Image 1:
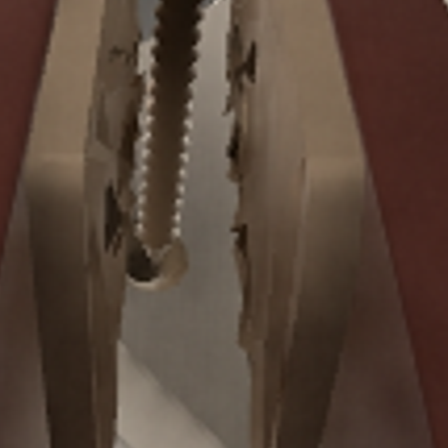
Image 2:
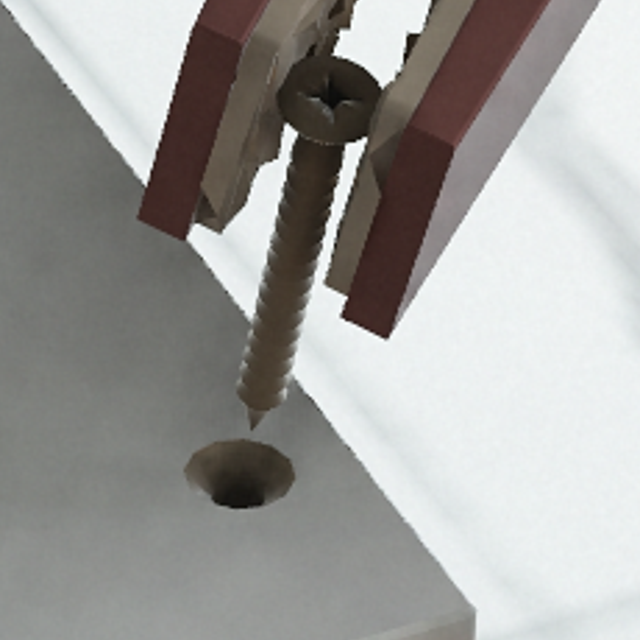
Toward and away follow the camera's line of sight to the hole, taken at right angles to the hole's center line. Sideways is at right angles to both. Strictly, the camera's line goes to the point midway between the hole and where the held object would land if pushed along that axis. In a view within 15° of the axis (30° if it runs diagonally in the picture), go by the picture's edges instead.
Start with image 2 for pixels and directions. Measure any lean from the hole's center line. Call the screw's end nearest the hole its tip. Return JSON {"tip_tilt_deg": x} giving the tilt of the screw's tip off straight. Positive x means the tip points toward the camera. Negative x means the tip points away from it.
{"tip_tilt_deg": -14}
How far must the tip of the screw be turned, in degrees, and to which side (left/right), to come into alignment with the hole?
7 degrees, right
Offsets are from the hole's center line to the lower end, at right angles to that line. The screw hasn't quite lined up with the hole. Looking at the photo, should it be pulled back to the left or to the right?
It should be pulled back to the left.
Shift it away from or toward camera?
Toward
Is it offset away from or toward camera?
Away
